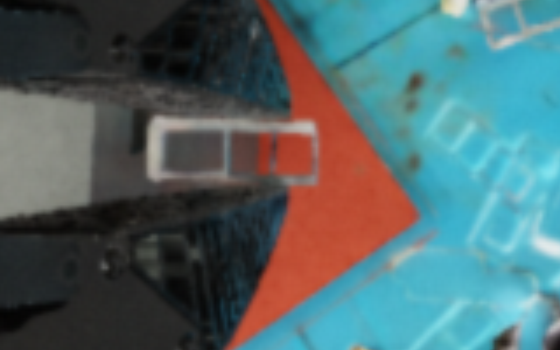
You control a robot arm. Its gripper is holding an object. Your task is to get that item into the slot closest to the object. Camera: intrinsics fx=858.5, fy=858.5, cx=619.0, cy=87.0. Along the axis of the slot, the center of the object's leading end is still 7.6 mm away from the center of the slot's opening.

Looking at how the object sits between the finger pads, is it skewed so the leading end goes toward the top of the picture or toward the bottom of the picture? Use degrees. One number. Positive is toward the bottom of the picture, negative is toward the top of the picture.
-2.0

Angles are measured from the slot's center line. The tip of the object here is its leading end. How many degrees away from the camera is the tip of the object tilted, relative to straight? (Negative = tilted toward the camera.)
-4.2°

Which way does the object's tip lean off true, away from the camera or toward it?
Toward

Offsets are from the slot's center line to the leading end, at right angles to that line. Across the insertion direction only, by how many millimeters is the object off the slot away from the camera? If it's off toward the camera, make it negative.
-9 mm

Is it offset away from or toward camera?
Toward

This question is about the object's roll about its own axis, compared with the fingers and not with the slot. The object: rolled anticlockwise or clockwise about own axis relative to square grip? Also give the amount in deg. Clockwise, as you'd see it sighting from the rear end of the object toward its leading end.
Anticlockwise, 4.3°
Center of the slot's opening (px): [140, 114]
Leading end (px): [149, 147]
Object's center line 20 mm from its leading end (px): [242, 151]
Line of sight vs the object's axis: 65.4°
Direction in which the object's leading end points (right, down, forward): [-1.00, -0.04, -0.07]
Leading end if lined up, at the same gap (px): [173, 115]
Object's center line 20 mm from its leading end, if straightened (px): [239, 151]
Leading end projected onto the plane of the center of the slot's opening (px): [115, 146]
